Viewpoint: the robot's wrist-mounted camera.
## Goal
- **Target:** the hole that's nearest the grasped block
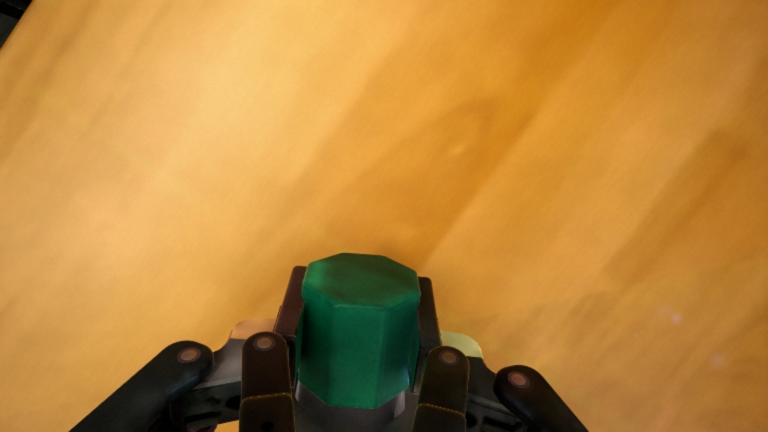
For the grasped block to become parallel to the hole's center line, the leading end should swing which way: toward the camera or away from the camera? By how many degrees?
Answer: Away, 12°
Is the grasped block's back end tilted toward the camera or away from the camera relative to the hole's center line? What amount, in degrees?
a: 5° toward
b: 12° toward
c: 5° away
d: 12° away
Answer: d
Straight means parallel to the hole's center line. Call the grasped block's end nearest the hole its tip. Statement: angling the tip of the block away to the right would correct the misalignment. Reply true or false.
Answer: false
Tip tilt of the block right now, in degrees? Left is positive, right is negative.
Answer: -4°
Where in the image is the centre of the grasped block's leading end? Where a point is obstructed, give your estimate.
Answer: [354, 371]
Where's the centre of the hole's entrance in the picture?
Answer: [351, 385]
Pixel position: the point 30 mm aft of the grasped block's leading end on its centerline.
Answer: [360, 296]
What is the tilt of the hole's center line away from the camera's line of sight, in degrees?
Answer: 39°
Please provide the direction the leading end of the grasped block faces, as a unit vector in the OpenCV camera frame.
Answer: [-0.09, 0.94, 0.34]
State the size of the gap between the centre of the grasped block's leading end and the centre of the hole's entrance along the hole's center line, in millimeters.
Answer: 7 mm
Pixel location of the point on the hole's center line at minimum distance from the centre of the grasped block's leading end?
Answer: [354, 371]
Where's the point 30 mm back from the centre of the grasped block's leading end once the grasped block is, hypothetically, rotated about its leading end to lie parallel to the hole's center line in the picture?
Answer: [365, 309]
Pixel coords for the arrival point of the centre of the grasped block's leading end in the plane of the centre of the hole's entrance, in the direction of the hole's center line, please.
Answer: [351, 384]
